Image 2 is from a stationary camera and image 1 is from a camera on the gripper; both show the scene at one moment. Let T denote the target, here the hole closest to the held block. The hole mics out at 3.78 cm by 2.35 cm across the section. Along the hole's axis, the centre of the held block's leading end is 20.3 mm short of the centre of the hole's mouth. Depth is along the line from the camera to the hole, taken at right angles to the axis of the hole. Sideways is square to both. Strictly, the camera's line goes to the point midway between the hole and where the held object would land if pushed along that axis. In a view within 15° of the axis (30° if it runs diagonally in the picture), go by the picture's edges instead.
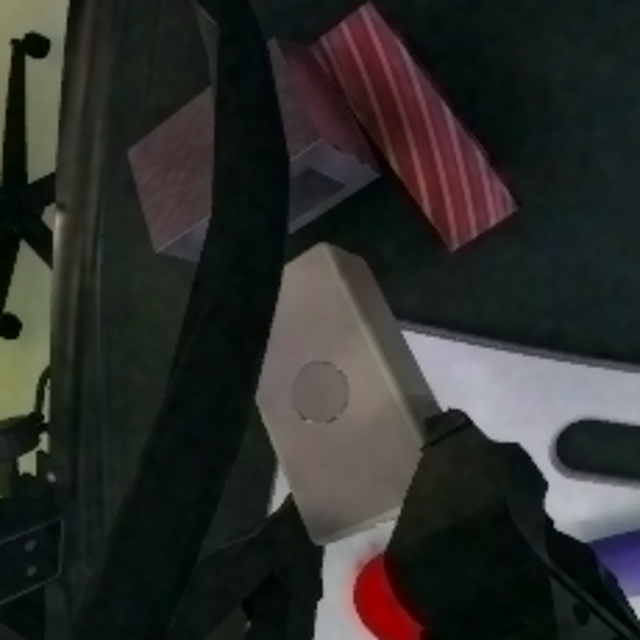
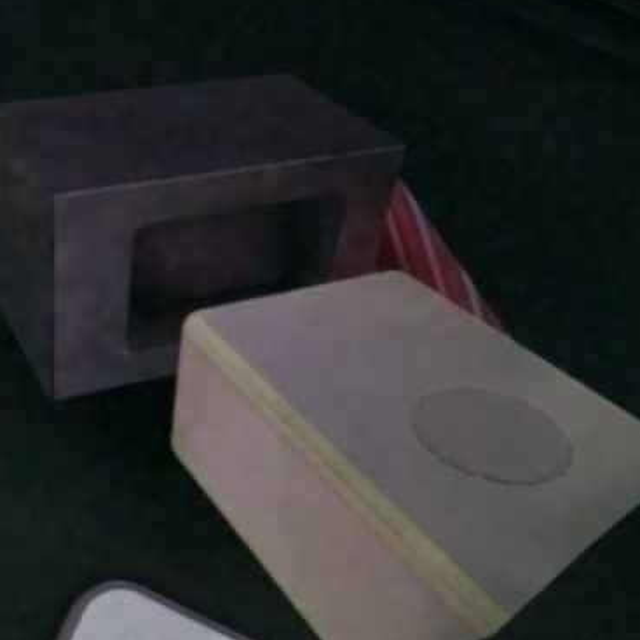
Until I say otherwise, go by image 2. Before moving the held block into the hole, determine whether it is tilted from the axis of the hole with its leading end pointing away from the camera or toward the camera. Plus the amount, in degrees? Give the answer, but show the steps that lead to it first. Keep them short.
Leading end at (281,353)
30 mm back along its center line: (423,483)
If it were straight, that would be at (413,495)
The difference has a component of 2.7 px toward the camera
At about 4.31 px/mm, that's 2.7 / 4.31 = 0.6 mm
Its back end leans asin(0.6 / 30) = 1° that way, so its leading end points away from the camera
=> away, 1 degree
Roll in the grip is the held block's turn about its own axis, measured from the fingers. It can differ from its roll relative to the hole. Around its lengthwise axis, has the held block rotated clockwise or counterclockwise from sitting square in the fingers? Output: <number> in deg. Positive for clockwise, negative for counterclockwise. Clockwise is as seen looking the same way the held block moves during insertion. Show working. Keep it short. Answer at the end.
Across its leading end, its midline runs from (270,416) to (294,284)
Square in the fingers, that would run from (271,415) to (293,284)
So it's rolled about 1° clockwise
=> 1
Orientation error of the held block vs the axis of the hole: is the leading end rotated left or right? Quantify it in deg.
left, 4 degrees
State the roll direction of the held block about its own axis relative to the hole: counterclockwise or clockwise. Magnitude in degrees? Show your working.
Across its leading end, its midline runs from (270,416) to (294,284)
Matched to the hole, that would run from (271,415) to (292,284)
So it's rolled about 1° clockwise
=> clockwise, 1 degree
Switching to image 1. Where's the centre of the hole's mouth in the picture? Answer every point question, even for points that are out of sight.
(275,211)
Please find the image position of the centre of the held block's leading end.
(292,279)
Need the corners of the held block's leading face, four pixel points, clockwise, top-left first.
(220,302), (323,237), (362,254), (266,314)
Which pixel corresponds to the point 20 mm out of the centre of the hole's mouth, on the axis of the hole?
(299,271)
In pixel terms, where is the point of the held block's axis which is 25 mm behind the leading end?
(325,358)
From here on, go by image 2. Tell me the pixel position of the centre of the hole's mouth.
(236,273)
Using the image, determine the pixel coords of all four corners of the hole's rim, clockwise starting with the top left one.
(133,225), (349,191), (321,313), (125,354)
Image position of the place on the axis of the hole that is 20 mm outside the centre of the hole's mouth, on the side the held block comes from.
(302,341)
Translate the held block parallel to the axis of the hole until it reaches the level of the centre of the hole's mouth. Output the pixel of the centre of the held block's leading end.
(216,283)
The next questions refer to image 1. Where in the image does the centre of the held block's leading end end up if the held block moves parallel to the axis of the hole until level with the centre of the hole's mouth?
(268,218)
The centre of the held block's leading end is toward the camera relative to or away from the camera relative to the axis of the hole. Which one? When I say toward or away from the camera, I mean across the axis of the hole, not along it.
away
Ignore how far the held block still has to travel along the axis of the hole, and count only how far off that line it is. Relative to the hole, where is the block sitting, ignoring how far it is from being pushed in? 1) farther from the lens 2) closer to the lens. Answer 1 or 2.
1
